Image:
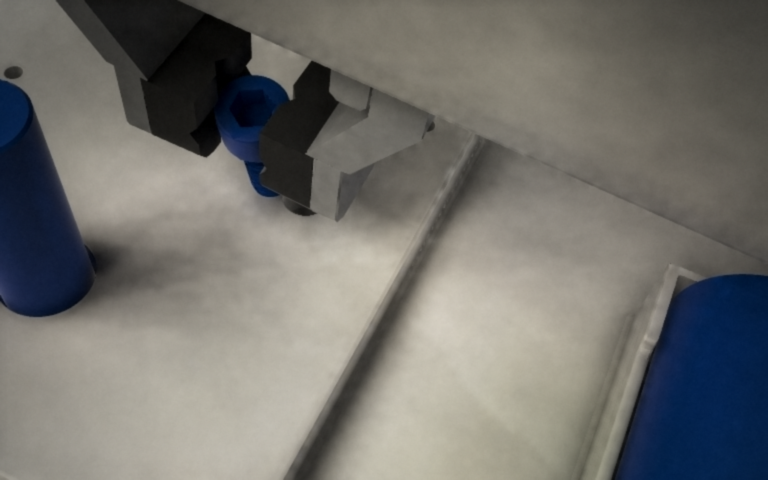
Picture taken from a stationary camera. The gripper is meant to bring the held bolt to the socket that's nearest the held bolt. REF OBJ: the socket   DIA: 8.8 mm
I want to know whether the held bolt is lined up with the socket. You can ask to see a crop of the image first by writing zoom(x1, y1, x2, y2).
zoom(180, 20, 430, 270)
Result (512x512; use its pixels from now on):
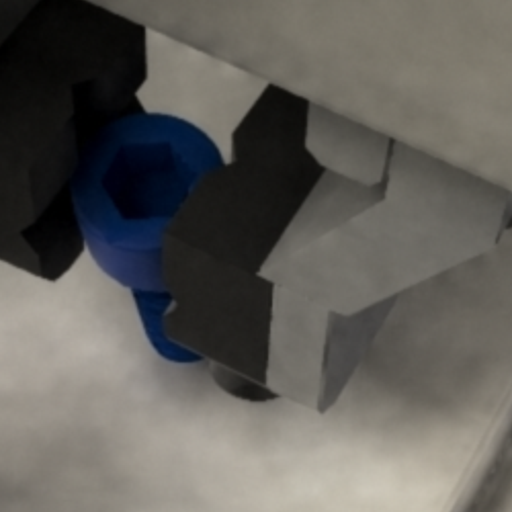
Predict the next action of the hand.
Swing the held bolt's back end 5° to the right and 15° away from the viewer, pivoting on its bottom. Shift the held bolt 6.5 mm to the right and 3.2 mm toward the viewer. Then slide it straight in.
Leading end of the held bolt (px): (188, 323)
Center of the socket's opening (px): (257, 361)
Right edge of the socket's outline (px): (304, 361)
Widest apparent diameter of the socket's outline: 93 px
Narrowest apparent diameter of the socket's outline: 73 px
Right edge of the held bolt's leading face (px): (230, 321)
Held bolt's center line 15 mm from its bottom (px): (168, 253)
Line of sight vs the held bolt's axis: 25°
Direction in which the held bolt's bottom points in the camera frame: [-0.01, 0.34, 0.94]
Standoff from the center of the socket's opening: 2.0 mm
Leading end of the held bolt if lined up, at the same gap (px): (257, 349)
